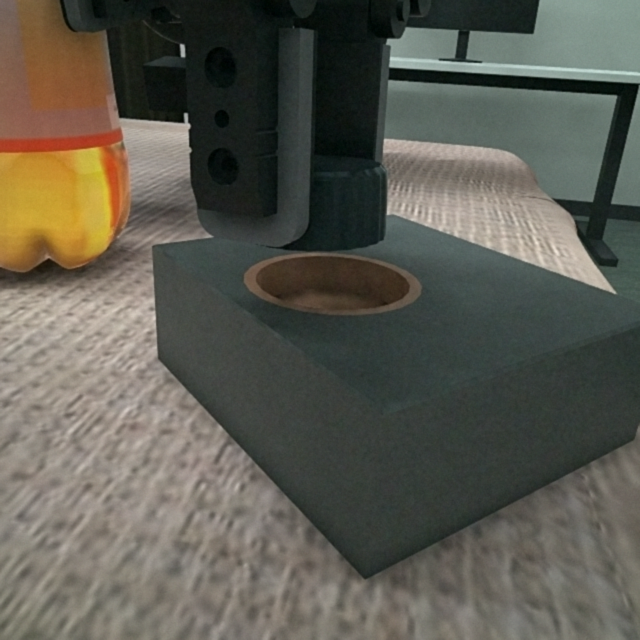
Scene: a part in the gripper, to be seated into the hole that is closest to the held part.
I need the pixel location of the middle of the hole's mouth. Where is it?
[332, 280]
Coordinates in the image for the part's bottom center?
[313, 233]
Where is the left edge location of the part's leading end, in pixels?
[241, 231]
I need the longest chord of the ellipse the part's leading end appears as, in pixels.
144
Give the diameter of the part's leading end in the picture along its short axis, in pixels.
33
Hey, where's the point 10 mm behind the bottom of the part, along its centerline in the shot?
[314, 187]
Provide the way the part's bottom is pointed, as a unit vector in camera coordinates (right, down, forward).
[-0.02, 0.93, 0.36]
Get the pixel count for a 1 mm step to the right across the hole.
4.3
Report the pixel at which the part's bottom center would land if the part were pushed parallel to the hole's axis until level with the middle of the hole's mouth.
[311, 284]
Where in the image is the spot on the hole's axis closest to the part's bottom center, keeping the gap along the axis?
[336, 230]
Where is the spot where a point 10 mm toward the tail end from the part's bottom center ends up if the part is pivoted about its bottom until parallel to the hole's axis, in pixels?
[316, 188]
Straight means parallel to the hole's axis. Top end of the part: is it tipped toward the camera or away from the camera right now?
away
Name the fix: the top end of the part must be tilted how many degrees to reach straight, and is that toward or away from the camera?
3 degrees toward the camera
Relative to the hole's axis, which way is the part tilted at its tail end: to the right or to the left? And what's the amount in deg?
2° left
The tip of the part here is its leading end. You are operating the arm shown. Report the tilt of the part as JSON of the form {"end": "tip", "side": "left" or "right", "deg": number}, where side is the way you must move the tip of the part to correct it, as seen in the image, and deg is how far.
{"end": "tip", "side": "left", "deg": 2}
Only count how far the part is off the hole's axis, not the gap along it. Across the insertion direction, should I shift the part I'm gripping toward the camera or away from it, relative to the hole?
I should shift it away from the camera.
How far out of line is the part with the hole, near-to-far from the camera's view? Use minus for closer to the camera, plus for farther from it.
-4 mm
